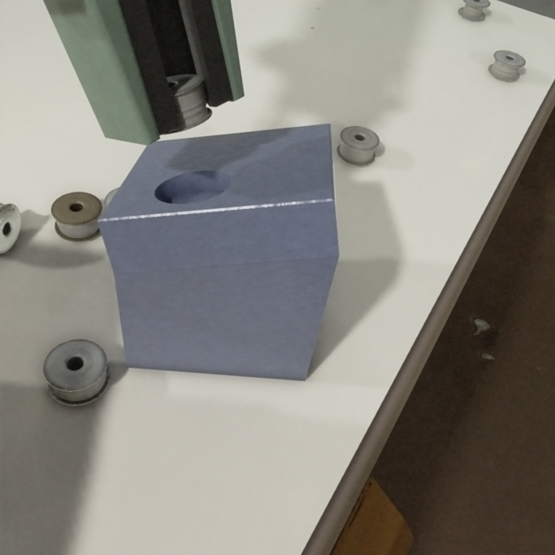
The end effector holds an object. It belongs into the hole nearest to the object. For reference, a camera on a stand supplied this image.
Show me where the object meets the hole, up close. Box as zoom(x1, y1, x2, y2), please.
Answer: zoom(120, 60, 270, 210)
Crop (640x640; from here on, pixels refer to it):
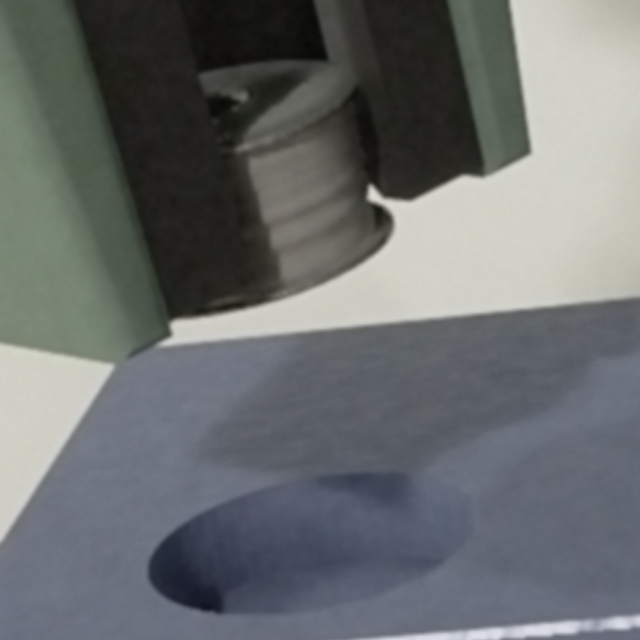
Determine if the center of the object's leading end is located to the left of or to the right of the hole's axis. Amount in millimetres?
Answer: 0.4 mm left
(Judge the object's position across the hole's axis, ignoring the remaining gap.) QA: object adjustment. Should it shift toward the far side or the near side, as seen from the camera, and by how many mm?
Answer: Near side, 1.8 mm
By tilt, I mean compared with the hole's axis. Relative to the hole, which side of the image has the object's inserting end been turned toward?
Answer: Right
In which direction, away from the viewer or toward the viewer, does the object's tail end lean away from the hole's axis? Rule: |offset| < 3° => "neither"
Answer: neither
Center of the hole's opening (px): [312, 540]
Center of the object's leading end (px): [248, 269]
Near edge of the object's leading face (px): [258, 316]
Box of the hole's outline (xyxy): [147, 472, 477, 615]
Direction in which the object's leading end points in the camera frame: [0.19, 0.82, 0.54]
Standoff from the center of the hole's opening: 20.4 mm
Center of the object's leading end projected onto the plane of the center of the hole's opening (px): [305, 532]
